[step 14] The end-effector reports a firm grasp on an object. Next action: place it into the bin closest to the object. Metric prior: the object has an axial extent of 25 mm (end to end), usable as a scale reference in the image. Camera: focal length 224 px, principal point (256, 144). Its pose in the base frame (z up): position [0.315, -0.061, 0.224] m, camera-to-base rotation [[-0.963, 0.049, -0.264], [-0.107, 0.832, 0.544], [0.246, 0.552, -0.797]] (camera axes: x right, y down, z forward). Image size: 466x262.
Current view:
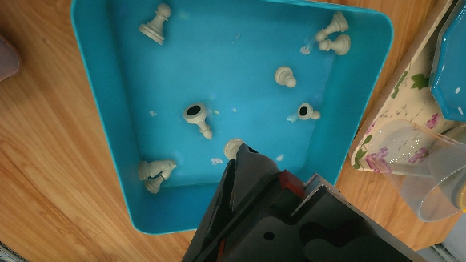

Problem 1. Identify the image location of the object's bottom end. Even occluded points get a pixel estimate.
(234, 148)
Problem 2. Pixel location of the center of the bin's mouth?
(249, 144)
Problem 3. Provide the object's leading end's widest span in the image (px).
23
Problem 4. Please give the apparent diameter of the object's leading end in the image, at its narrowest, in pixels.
18
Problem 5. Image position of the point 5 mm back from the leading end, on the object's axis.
(237, 151)
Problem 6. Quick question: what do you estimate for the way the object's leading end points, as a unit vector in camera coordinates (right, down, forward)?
[-0.46, -0.46, 0.76]
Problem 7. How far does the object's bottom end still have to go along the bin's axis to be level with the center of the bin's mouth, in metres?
0.0040 m
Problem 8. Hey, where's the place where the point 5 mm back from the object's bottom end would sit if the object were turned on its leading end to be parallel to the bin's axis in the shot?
(235, 152)
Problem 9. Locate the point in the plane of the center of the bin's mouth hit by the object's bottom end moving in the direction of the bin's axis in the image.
(233, 145)
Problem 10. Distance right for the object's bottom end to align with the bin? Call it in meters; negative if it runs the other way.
0.0111
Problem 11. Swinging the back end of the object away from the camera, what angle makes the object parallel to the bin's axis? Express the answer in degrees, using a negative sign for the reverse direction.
0
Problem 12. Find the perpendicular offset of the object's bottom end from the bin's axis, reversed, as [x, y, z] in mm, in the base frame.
[-11.8, -0.1, 0.0]
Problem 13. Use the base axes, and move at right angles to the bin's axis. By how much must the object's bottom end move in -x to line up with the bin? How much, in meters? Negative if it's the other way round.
0.0118
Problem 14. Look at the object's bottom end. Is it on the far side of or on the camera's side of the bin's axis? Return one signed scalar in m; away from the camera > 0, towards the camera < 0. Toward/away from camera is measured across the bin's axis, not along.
-0.0040
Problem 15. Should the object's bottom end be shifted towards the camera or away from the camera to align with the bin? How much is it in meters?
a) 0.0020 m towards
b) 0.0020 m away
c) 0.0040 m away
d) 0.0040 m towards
c
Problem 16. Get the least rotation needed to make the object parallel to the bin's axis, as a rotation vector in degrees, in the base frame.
[-5, 12, 0]
